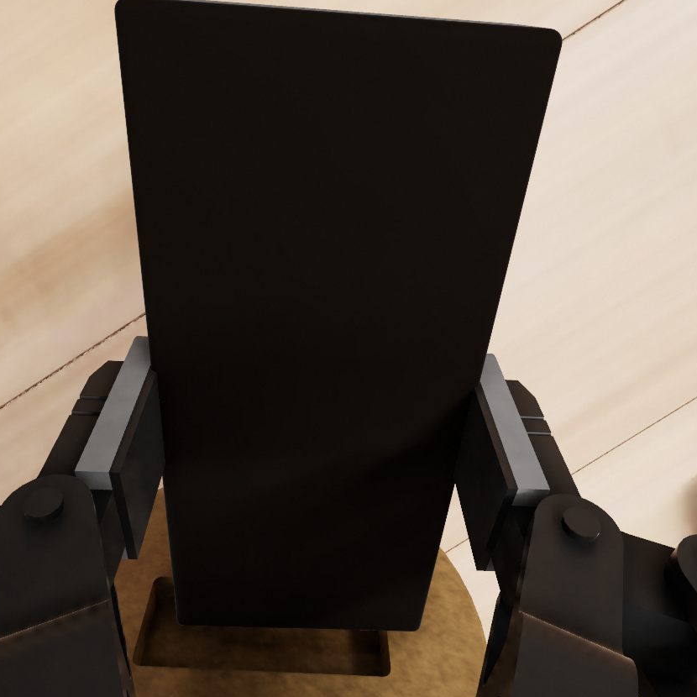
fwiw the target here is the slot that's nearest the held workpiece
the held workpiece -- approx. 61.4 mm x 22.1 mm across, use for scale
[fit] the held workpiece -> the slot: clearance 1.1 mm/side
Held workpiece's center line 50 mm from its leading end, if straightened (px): (317, 453)
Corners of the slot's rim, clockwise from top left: (155, 576), (382, 588), (391, 677), (130, 665)
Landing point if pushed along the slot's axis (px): (299, 603)
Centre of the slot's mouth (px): (266, 623)
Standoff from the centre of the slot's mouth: 5 mm
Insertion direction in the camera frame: [-0.10, 0.86, 0.51]
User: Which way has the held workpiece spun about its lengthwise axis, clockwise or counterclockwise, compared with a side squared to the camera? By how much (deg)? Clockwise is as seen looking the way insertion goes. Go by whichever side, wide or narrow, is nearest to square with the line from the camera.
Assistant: Counterclockwise, 2.2°
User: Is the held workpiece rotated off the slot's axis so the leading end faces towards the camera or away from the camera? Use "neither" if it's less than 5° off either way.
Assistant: neither
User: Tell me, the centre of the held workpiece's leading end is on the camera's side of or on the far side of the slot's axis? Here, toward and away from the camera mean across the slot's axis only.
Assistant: Far side
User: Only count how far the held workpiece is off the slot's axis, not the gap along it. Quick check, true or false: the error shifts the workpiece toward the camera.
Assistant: False
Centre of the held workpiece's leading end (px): (300, 592)
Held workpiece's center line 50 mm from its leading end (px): (310, 450)
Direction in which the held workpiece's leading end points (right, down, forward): [-0.07, 0.86, 0.50]
